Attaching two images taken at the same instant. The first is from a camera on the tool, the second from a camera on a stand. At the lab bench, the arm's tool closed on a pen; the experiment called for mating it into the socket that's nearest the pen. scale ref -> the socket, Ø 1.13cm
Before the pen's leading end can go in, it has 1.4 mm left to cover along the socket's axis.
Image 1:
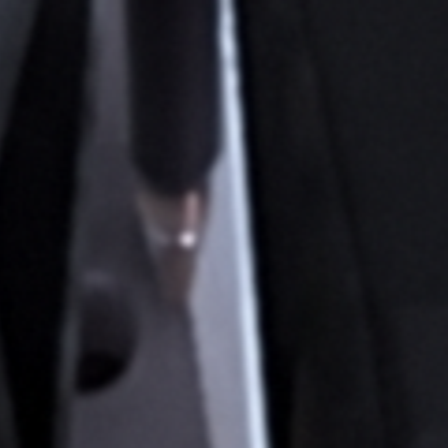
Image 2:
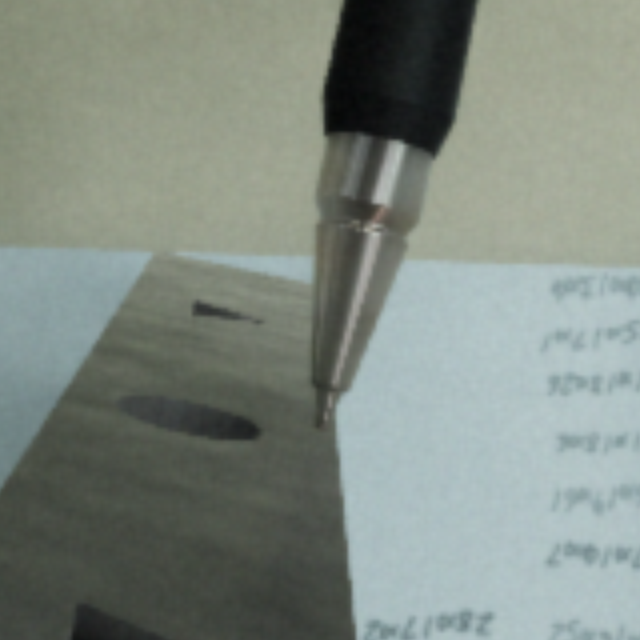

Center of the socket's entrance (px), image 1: (89, 330)
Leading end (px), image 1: (178, 314)
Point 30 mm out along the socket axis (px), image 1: (81, 184)
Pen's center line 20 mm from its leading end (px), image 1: (175, 175)
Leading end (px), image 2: (320, 430)
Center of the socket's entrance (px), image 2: (189, 417)
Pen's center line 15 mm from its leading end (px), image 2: (361, 235)
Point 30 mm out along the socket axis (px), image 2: (269, 29)
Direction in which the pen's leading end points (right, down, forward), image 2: [-0.22, 0.95, -0.23]
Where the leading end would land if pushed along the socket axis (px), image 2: (317, 448)
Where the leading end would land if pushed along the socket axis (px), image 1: (178, 320)
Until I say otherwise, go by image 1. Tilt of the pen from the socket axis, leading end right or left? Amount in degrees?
0.6° right
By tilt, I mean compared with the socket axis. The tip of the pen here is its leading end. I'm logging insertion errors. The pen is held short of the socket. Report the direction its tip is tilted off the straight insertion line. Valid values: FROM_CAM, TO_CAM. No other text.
TO_CAM
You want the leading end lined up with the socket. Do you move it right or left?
Left
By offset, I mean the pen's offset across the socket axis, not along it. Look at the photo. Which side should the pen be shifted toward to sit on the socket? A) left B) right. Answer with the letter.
A
